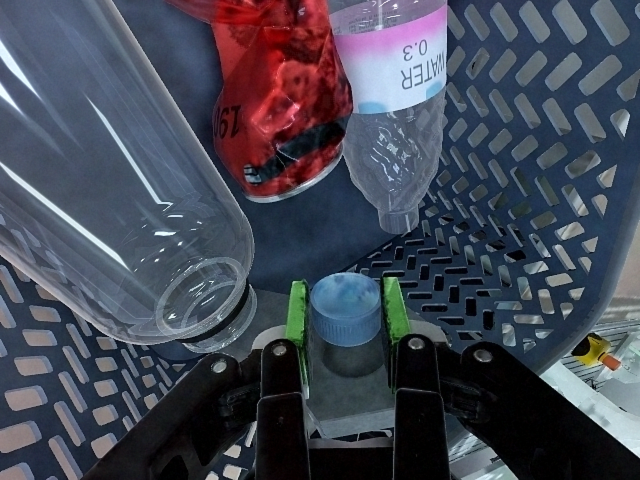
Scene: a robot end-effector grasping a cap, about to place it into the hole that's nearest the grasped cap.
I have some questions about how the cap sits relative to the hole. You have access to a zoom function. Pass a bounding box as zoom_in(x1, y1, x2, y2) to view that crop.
zoom_in(310, 270, 460, 420)
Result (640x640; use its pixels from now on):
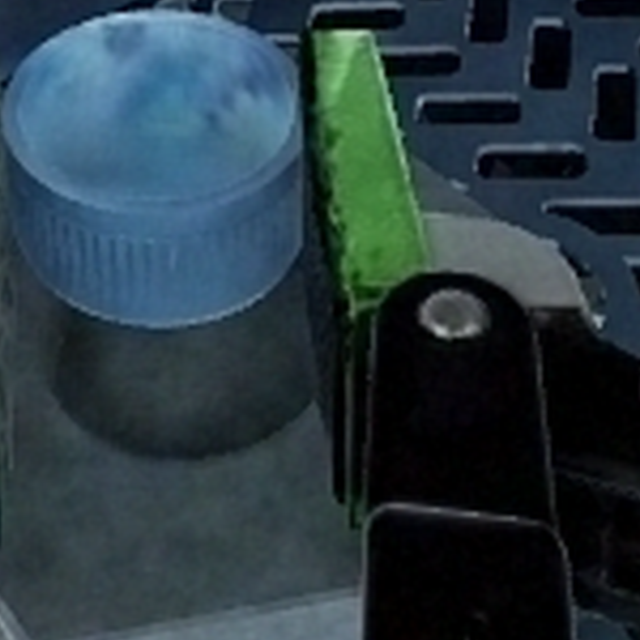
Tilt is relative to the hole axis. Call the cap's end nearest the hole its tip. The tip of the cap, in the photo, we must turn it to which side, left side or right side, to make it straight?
right
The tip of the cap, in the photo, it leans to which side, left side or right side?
left
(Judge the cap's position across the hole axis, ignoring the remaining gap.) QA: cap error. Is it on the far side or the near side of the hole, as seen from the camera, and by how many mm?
Near side, 2 mm
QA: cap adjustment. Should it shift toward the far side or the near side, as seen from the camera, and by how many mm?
Far side, 2 mm
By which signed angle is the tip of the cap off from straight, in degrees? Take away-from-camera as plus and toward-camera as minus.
-5°
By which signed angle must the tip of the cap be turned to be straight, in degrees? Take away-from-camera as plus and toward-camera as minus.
+5°
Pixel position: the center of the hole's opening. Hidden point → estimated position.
(188, 317)
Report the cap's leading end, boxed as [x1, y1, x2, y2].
[18, 128, 303, 335]
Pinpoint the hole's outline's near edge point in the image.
(226, 454)
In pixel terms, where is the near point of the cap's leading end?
(192, 333)
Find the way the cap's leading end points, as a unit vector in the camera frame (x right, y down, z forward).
[0.07, 0.84, 0.54]
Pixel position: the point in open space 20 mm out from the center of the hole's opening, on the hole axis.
(157, 203)
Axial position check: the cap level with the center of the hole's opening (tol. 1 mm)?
no
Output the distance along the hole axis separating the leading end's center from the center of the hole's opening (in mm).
20 mm
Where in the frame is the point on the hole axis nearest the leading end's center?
(158, 205)
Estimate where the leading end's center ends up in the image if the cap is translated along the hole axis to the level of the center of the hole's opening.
(190, 335)
